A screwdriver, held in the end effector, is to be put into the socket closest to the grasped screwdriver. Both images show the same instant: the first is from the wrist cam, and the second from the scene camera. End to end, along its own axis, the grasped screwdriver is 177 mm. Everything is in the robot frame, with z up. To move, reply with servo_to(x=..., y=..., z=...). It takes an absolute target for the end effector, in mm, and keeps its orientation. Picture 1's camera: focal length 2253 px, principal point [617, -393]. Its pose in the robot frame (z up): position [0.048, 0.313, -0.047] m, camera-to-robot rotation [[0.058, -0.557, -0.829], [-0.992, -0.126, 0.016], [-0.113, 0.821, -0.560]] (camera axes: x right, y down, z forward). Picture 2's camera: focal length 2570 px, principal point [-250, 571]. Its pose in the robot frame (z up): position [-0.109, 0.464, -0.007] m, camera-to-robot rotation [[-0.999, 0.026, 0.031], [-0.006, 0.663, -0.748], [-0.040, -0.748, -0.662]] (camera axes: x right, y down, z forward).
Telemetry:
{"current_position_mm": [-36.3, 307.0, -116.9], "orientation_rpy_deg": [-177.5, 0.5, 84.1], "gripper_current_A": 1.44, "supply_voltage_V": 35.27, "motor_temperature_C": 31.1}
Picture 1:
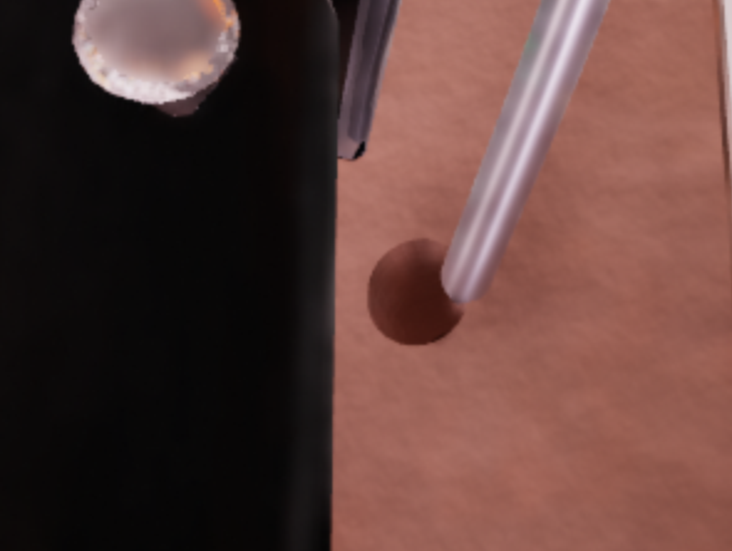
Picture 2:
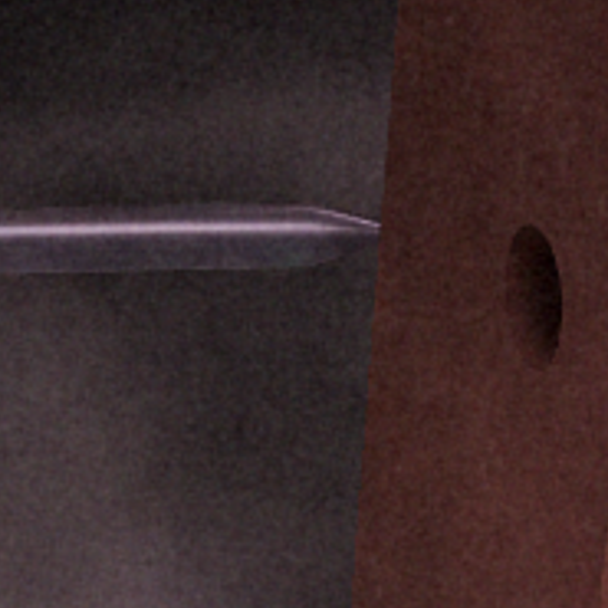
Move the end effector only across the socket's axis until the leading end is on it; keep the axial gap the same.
servo_to(x=-37.1, y=312.4, z=-119.7)
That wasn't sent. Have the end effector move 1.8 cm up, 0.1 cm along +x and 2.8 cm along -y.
servo_to(x=-35.3, y=279.0, z=-98.9)
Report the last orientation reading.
[-177.5, 0.5, 84.1]
